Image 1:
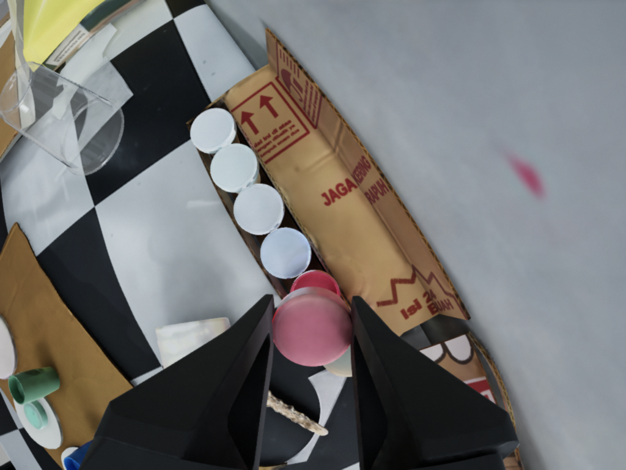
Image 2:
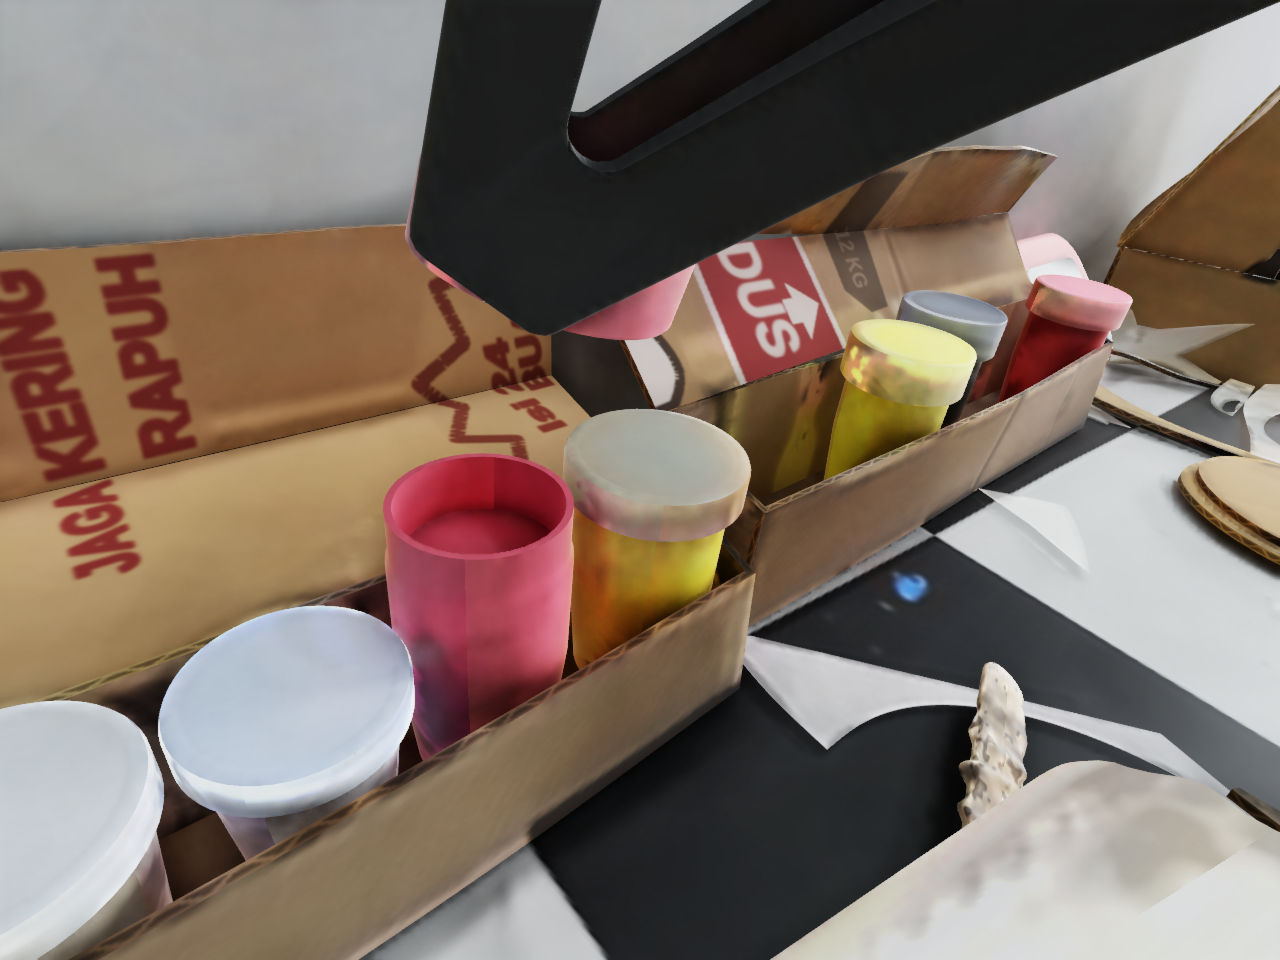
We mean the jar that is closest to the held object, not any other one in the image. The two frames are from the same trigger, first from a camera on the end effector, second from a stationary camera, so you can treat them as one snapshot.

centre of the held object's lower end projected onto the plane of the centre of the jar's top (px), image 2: (536,504)
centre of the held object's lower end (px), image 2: (544,276)
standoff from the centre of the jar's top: 31.1 mm
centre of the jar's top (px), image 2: (481,500)
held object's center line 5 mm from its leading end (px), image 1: (312,328)
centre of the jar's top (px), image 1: (315,296)
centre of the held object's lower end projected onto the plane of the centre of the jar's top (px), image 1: (313,311)
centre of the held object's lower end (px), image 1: (312,322)
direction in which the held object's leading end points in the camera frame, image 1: [0.02, -0.15, 0.99]
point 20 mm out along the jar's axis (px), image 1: (314,301)
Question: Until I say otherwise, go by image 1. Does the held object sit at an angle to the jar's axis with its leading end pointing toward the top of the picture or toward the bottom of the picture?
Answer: up
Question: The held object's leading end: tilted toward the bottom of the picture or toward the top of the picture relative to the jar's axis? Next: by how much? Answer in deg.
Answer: up, 14°
